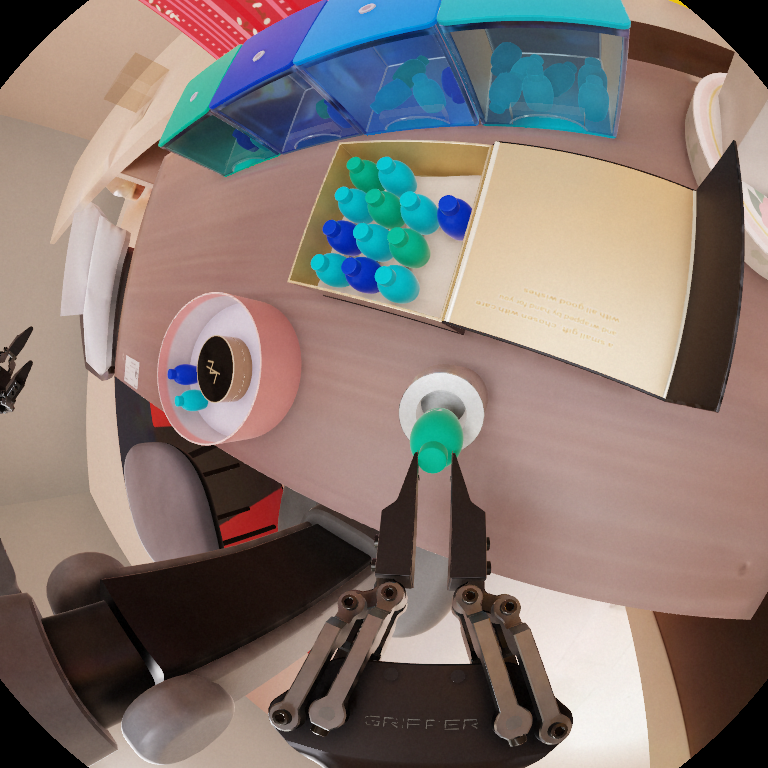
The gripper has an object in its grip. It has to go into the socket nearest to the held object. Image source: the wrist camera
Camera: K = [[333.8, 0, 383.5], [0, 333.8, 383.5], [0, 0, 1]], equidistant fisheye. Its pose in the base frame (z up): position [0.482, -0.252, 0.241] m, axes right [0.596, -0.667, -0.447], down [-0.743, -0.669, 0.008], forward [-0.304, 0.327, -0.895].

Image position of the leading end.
(439, 427)
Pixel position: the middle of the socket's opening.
(441, 415)
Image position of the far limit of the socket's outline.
(436, 438)
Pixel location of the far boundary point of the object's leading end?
(435, 445)
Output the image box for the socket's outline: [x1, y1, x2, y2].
[415, 390, 466, 439]
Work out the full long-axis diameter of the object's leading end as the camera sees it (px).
42 px
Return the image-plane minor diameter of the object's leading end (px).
39 px
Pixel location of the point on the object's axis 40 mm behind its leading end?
(432, 460)
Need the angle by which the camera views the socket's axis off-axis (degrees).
18°
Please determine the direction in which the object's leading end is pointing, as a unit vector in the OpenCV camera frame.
[0.23, -0.25, 0.94]
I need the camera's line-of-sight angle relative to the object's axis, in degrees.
22°
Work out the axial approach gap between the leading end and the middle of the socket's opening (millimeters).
6.5 mm
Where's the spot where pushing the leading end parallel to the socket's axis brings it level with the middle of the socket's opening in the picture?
(440, 423)
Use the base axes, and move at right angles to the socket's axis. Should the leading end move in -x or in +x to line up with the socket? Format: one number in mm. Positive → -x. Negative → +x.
-4.1
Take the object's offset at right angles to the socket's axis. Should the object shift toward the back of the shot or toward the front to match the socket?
Toward the front
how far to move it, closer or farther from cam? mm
closer, 4.8 mm
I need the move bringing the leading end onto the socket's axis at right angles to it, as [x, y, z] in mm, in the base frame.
[4.1, 2.5, 0.8]
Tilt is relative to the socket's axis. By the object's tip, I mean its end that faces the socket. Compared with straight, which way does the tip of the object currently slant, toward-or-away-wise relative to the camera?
Toward the camera
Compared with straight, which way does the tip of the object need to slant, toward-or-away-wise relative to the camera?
Away from the camera
